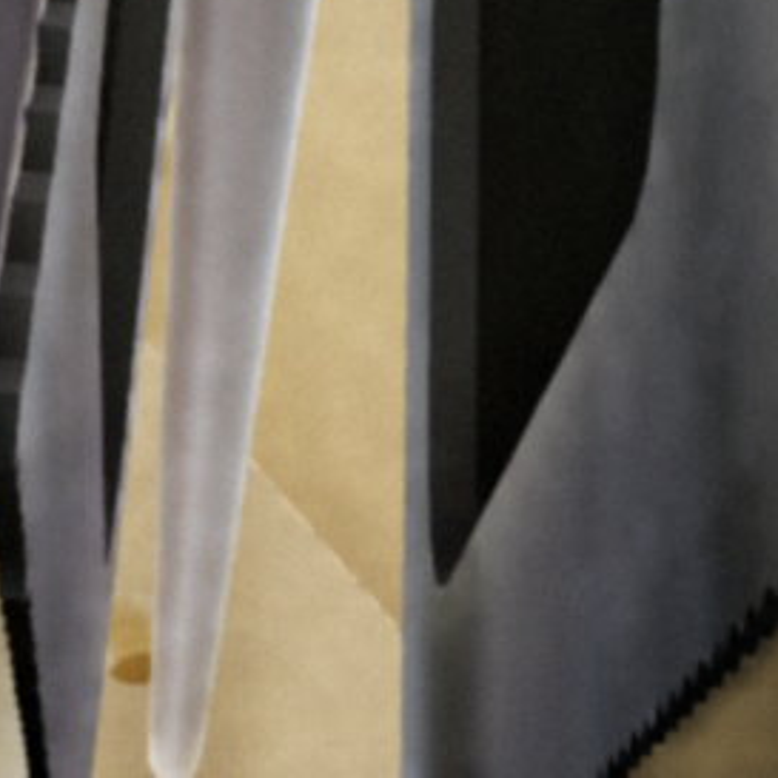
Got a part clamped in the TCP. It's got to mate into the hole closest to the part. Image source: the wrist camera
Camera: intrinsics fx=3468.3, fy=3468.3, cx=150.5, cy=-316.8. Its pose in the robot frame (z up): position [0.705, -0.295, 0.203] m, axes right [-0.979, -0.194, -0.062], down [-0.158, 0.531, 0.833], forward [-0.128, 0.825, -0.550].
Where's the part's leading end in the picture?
(174, 760)
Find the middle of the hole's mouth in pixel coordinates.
(138, 639)
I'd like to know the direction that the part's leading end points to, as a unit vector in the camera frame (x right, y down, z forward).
[-0.03, 0.58, 0.81]
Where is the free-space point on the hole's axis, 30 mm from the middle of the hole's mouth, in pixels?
(134, 587)
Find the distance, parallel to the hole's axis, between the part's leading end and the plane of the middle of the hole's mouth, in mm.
Can't tell exactly from nearly end-on: probably 3 to 31 mm. A side view would settle it.
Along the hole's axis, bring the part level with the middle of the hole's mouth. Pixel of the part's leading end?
(173, 768)
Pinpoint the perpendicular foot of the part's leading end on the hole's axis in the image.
(137, 627)
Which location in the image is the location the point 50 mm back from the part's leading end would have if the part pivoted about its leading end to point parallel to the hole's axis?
(175, 689)
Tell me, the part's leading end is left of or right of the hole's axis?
Right
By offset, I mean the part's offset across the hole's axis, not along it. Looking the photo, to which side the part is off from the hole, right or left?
Right
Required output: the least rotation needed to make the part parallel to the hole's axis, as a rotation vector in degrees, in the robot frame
[-14, -2, 1]
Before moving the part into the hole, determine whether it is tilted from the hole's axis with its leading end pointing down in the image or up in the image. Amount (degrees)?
Down, 14°
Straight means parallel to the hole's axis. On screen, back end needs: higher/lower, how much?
Lower, 14°
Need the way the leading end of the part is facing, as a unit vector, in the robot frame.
[-0.17, 0.98, 0.04]
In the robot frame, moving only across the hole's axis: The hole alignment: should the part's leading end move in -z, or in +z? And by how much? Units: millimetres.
-z, 8.9 mm
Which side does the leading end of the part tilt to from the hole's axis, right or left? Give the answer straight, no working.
Left
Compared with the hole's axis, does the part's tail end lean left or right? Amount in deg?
Right, 2°
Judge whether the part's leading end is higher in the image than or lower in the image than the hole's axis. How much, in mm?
Lower, 9.3 mm
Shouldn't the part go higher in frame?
Yes
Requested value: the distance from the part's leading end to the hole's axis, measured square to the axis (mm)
9.6 mm
